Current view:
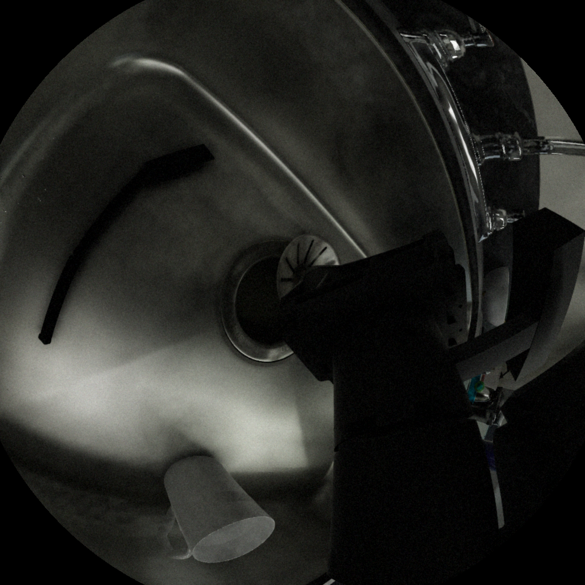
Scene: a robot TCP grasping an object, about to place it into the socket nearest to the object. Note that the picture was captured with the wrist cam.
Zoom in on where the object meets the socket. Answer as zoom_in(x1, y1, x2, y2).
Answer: zoom_in(130, 150, 440, 460)
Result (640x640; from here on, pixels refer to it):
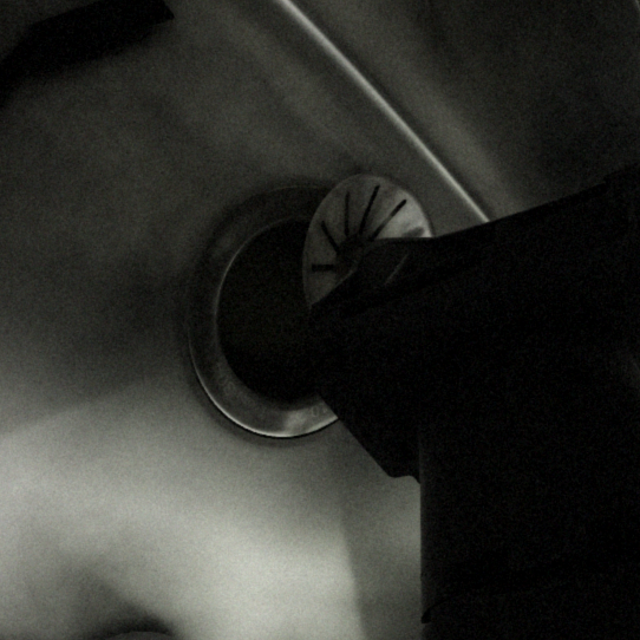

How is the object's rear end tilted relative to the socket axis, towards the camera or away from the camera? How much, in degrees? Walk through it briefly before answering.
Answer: Leading end at (356, 265)
10 mm back along its center line: (371, 266)
If it were straight, that would be at (371, 266)
The difference has a component of 0.2 px away from the camera
At about 1.62 px/mm, that's 0.2 / 1.62 = 0.1 mm
Its rear end leans asin(0.1 / 10) = 1° that way, so its leading end points towards the camera
=> Away, 1 degree

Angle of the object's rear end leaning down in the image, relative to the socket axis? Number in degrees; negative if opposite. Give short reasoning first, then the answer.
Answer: Leading end at (356, 265)
10 mm back along its center line: (371, 266)
If it were straight, that would be at (371, 266)
The difference has a component of 0.2 px up in the image
At about 2.24 px/mm, that's 0.2 / 2.24 = 0.1 mm
Its rear end leans asin(0.1 / 10) = 1° that way, so its leading end points down in the image
=> -1

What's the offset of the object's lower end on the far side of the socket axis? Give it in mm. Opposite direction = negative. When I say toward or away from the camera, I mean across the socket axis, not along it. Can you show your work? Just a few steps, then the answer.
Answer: Leading end at (356, 265), socket at (308, 315)
Gap along the axis ≈ 9.0 mm
Pushed straight in, it lands at (343, 264)
Its miss has a component of 29.3 px away from the camera
Scale that way ≈ 1.69 px/mm
Offset = 29.3 / 1.69 = 17.3 mm
=> 17.3
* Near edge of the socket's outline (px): (182, 304)
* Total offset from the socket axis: 30.6 mm
